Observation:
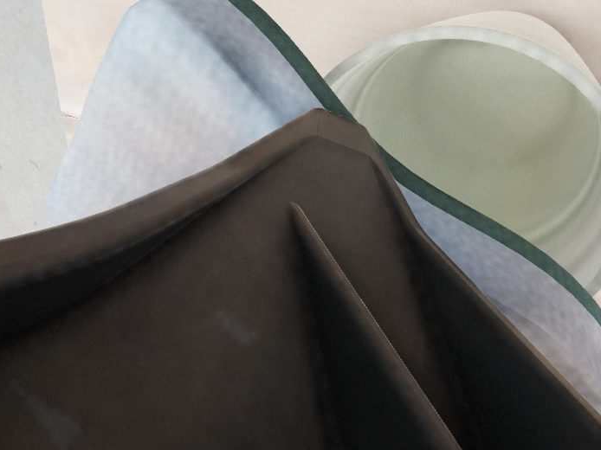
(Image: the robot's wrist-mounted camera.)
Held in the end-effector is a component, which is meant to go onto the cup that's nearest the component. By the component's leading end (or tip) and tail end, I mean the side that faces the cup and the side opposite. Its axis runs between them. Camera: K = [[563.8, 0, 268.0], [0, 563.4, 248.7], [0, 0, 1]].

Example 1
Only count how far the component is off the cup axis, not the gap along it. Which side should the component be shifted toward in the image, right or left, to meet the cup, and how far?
Right, 16.3 mm
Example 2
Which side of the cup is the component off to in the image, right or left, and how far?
Left, 16.3 mm
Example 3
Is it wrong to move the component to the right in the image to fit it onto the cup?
No
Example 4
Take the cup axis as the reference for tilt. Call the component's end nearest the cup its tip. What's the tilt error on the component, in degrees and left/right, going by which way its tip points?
2.0° left
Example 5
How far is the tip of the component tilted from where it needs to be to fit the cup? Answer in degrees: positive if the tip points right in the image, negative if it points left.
-2.0°
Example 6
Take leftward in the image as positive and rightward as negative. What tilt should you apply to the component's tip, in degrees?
-2.0°
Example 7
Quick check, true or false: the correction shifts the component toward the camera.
True
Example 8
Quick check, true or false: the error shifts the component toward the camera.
False
